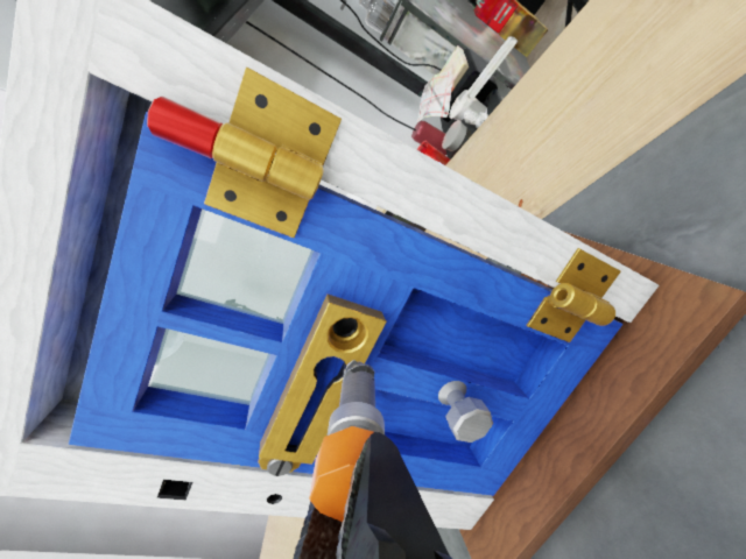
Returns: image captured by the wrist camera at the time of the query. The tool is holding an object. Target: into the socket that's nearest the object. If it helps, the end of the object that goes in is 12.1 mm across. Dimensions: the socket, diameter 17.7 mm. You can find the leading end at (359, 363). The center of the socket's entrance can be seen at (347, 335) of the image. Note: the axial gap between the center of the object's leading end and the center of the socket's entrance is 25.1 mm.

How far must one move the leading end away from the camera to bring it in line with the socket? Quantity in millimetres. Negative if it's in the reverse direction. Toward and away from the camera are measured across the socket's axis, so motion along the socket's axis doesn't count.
+1.8
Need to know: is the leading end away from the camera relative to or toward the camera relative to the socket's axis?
toward
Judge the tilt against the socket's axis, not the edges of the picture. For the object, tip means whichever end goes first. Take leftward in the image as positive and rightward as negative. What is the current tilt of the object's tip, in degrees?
-11°
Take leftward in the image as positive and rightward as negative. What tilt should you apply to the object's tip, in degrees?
11°
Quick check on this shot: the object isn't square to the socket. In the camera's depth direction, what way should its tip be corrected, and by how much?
Toward the camera, 5°
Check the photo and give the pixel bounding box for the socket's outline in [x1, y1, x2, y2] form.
[328, 318, 366, 350]
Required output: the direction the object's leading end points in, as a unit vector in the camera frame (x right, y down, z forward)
[-0.01, -0.34, 0.94]
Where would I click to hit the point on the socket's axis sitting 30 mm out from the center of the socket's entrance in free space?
(358, 376)
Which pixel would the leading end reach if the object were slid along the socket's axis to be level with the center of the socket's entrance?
(350, 330)
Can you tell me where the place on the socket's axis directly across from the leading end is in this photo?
(356, 368)
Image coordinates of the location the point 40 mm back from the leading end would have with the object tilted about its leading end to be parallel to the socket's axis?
(383, 447)
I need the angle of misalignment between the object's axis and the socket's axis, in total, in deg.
12 degrees
